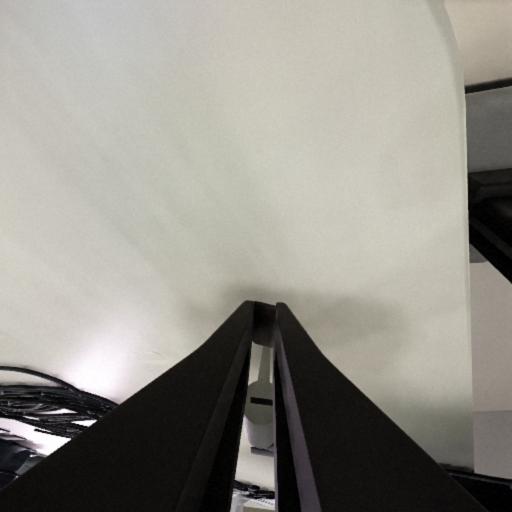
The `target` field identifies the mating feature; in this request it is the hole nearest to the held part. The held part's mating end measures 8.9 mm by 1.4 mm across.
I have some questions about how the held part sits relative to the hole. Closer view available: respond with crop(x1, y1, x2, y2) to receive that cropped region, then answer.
crop(190, 280, 360, 450)
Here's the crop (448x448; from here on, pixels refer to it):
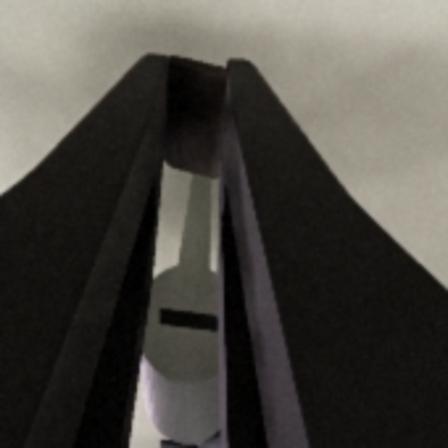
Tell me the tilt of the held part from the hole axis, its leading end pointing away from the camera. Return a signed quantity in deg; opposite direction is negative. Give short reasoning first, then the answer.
Leading end at [193, 169]
20 mm back along its center line: [195, 65]
If it were straight, that would be at [194, 81]
The difference has a component of 16.5 px away from the camera
At about 6.43 px/mm, that's 16.5 / 6.43 = 2.6 mm
Its rear end leans asin(2.6 / 20) = 7° that way, so its leading end points towards the camera
So: -7
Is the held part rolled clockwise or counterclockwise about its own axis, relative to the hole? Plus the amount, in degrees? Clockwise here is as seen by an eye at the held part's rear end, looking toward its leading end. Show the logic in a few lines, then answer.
Across its leading end, its midline runs from [165, 161] to [221, 178]
Matched to the hole, that would run from [164, 166] to [222, 172]
So it's rolled about 13° clockwise
So: Clockwise, 13 degrees
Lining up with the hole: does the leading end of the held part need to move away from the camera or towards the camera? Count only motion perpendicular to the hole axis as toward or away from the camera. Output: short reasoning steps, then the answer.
Leading end at [193, 169], hole at [188, 319]
Gap along the axis ≈ 28.3 mm
Pushed straight in, it lands at [191, 259]
Its miss has a component of 60.4 px away from the camera
Scale that way ≈ 6.48 px/mm
Offset = 60.4 / 6.48 = 9.3 mm
So: Towards
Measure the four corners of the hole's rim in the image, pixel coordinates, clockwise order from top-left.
[159, 307], [220, 315], [219, 332], [157, 323]
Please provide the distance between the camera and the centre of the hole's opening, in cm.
11.5 cm
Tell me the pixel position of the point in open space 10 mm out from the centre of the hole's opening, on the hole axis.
[189, 293]
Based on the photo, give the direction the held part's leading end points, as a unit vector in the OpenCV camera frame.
[0.00, 0.86, 0.52]
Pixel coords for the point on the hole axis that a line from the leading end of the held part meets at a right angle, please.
[190, 235]
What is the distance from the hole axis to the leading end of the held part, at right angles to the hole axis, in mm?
9.3 mm
